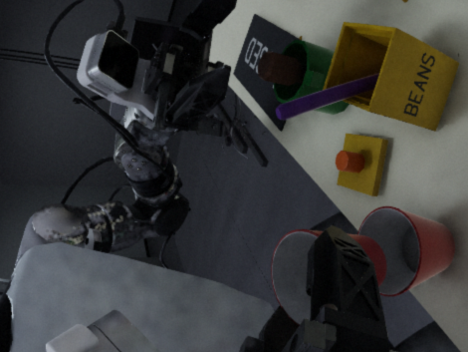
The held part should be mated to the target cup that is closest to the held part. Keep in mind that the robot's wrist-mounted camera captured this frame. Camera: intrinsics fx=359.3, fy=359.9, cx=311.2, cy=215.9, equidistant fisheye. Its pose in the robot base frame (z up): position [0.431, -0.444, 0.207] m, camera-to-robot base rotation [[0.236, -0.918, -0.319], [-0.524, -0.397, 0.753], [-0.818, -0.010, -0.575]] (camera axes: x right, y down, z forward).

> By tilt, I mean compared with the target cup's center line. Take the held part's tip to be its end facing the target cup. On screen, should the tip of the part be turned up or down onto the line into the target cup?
down
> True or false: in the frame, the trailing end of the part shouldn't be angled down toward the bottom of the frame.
True
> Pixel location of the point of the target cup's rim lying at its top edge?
(381, 209)
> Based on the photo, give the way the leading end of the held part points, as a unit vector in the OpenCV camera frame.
[0.69, -0.09, 0.71]
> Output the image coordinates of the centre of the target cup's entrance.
(385, 251)
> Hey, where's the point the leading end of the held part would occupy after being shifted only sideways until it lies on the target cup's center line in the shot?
(378, 252)
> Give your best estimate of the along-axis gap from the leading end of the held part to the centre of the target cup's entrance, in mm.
6
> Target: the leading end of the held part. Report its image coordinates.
(362, 263)
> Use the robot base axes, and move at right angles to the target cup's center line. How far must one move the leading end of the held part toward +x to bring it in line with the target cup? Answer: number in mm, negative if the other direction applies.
12
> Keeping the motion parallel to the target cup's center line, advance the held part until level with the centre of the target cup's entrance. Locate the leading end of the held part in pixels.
(370, 262)
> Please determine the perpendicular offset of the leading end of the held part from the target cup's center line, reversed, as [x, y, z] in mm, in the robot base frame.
[12.4, -8.5, 0.0]
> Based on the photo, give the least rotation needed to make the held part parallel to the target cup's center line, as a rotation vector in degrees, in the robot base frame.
[-12, 1, 0]
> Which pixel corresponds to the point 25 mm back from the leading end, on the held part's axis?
(336, 272)
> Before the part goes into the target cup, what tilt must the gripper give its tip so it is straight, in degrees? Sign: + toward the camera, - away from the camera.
+10°
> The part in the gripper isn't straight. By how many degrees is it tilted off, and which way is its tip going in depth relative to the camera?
10°, tip away from the camera
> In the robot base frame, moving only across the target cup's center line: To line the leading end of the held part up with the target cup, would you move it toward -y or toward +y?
-y
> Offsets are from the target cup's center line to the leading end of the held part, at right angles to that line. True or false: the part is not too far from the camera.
False
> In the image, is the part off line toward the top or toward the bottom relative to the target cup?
Toward the bottom
